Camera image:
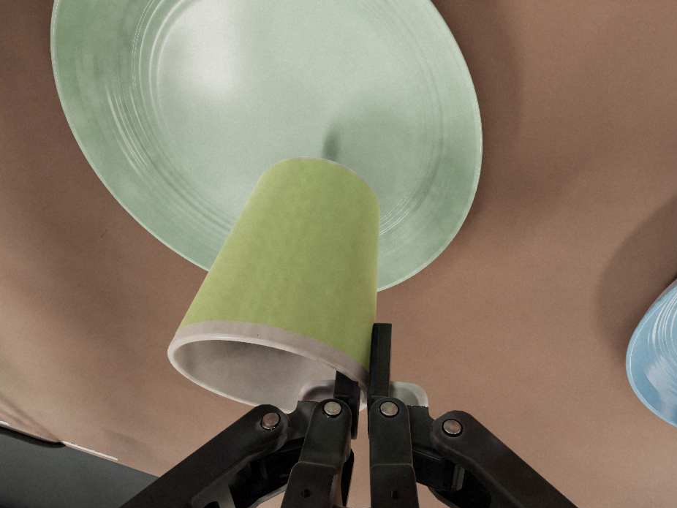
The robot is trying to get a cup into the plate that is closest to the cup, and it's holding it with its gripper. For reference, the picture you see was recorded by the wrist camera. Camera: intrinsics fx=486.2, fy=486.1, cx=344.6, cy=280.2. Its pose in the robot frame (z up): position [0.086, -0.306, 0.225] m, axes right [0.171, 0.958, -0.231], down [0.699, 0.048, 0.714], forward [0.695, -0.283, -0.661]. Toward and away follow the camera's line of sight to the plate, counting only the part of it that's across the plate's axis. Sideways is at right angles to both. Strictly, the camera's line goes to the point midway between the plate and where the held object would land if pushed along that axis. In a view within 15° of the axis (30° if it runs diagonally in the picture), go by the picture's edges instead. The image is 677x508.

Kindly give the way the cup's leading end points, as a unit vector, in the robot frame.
[-0.20, -0.01, -0.98]
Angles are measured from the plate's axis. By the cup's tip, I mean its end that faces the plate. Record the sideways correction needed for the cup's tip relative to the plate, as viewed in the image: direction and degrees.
Right, 8°
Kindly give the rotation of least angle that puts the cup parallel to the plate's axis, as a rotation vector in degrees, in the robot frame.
[1, -12, 0]
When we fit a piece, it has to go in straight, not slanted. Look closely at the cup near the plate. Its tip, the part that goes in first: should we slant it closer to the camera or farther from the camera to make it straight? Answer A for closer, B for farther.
B
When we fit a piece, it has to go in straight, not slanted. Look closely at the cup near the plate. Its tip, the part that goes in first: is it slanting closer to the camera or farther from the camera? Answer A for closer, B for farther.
A
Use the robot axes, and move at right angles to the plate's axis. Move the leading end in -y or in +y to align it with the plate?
-y
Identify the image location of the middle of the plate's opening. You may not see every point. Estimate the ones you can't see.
(260, 156)
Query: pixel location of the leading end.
(319, 199)
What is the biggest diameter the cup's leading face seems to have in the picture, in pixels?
121 px
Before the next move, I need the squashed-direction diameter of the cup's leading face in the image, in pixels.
77 px
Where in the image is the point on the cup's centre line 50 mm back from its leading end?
(294, 291)
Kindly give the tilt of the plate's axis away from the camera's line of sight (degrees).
40 degrees
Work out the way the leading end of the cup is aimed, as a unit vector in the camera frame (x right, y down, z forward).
[0.18, -0.84, 0.51]
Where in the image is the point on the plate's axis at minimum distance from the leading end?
(253, 167)
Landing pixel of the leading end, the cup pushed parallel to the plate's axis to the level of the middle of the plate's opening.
(324, 187)
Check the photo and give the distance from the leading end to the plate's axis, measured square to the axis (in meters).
0.033 m
